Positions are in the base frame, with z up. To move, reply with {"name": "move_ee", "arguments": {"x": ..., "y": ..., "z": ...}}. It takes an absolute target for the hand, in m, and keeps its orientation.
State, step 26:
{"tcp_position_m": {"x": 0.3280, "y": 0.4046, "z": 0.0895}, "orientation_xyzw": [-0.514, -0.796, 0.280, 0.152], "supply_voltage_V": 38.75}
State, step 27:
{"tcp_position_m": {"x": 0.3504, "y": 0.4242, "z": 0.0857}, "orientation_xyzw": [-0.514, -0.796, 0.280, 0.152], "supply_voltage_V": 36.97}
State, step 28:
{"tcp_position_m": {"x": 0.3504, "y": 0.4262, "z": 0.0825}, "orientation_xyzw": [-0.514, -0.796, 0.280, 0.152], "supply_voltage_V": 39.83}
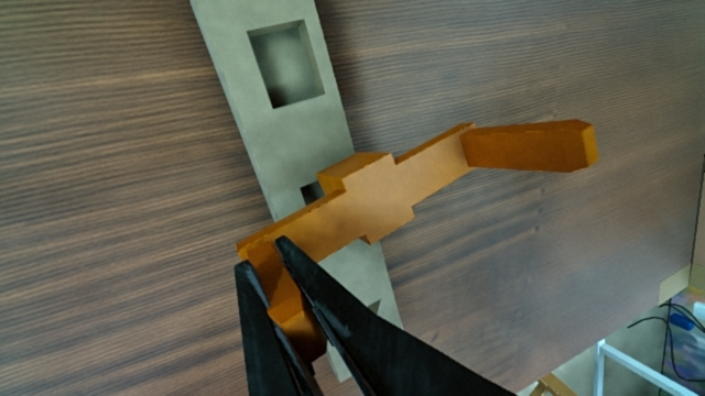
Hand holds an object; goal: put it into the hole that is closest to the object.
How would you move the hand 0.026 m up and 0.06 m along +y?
{"name": "move_ee", "arguments": {"x": 0.3504, "y": 0.4862, "z": 0.1085}}

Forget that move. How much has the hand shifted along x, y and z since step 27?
{"x": 0.0000, "y": 0.0020, "z": -0.0032}

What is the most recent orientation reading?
[-0.514, -0.796, 0.280, 0.152]

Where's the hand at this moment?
{"x": 0.3504, "y": 0.4262, "z": 0.0825}
